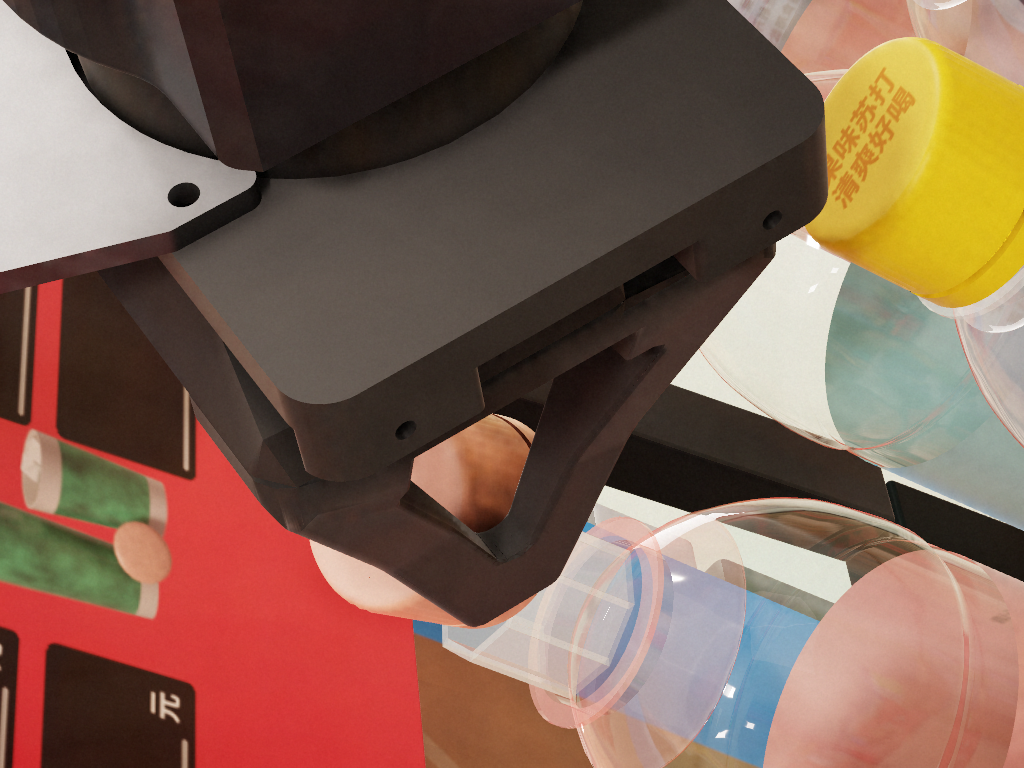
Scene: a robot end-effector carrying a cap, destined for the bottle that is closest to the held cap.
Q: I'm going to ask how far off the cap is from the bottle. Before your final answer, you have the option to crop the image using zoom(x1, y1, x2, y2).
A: zoom(330, 318, 780, 768)
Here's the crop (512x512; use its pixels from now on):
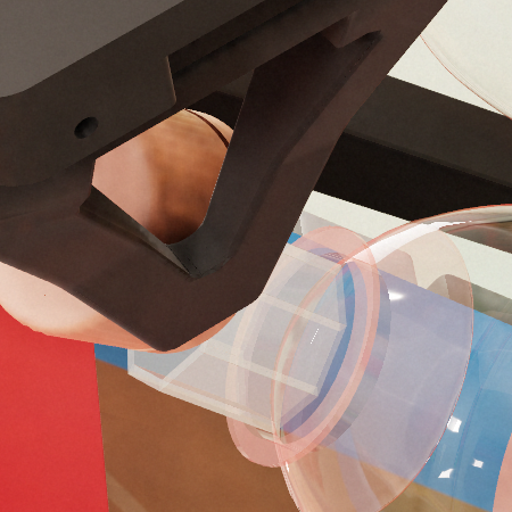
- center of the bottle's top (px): [178, 298]
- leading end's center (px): [170, 231]
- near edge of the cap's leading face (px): [262, 259]
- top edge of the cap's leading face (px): [206, 113]
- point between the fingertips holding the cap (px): [136, 232]
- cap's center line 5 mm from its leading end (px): [144, 226]
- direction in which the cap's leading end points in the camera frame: [0.63, 0.16, 0.76]
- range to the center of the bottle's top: 41.9 cm
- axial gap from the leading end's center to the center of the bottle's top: 8.0 mm
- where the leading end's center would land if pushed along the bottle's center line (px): [224, 252]
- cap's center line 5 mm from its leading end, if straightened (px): [136, 217]
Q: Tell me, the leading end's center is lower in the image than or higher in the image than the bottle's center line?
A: higher
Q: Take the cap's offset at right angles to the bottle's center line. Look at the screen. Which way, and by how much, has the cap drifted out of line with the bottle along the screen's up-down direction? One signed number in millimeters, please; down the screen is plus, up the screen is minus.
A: -7.3 mm
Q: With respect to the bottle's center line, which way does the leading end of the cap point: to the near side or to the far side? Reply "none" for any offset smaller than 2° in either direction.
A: far side
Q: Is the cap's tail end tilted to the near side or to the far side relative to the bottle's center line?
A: near side
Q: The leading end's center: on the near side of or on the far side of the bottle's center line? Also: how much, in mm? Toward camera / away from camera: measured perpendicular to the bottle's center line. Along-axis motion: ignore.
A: near side, 7.0 mm
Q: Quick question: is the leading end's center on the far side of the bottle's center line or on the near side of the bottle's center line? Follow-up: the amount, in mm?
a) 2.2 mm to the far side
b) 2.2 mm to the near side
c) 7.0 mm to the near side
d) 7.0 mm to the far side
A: c
